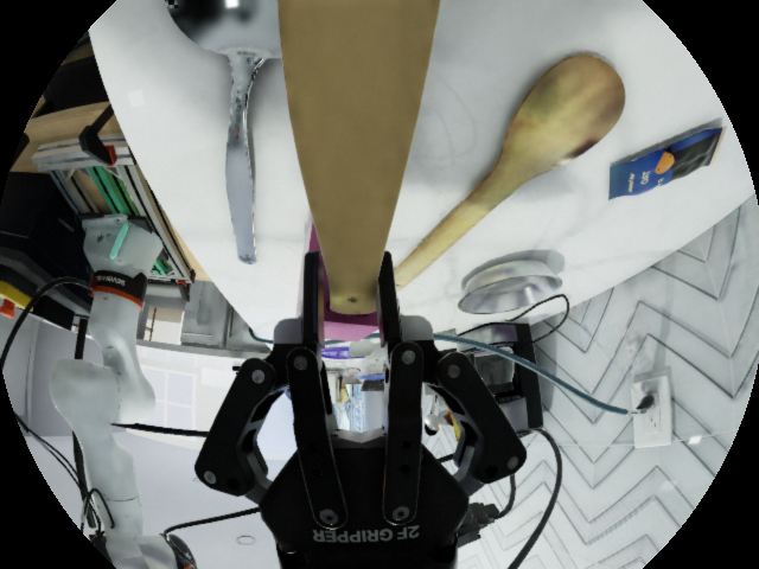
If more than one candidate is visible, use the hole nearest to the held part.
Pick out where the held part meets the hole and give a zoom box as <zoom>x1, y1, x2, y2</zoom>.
<zoom>280, 160, 520, 400</zoom>
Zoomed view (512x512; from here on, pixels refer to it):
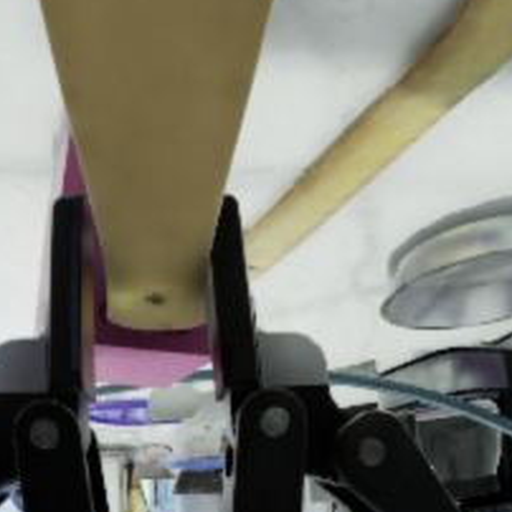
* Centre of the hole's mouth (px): (147, 316)
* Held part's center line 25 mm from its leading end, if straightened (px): (191, 285)
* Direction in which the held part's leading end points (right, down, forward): [-0.08, 0.37, 0.92]
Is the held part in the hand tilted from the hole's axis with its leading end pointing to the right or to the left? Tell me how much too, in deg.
Right, 18°
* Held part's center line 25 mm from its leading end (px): (156, 286)
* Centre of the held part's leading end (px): (157, 319)
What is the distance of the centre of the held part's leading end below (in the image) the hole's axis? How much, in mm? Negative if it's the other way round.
+3.9
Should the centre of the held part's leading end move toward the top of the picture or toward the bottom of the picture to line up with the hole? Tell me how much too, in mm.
Up, 3.9 mm
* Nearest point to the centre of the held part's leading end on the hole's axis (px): (158, 305)
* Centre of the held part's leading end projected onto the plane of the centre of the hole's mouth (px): (147, 329)
